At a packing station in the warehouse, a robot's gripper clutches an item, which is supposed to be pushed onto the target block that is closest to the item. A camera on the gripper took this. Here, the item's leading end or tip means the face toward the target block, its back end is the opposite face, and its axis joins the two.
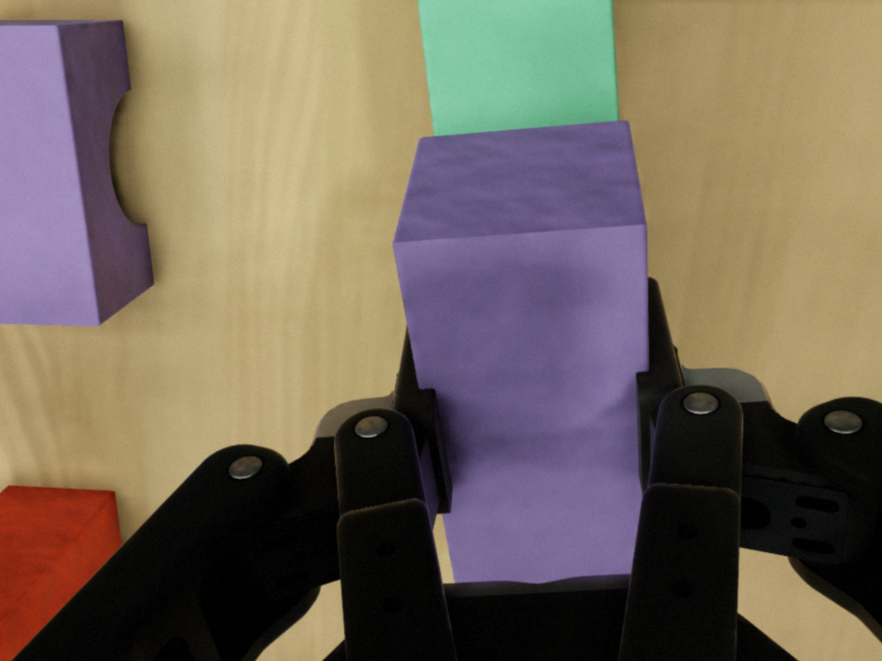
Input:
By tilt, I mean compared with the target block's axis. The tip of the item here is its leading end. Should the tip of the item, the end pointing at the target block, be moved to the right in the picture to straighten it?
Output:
Yes

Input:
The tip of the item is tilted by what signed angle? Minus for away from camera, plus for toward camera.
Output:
+15°

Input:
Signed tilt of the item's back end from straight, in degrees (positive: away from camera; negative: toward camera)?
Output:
+15°

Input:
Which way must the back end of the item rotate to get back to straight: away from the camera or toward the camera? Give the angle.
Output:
Toward the camera, 15°
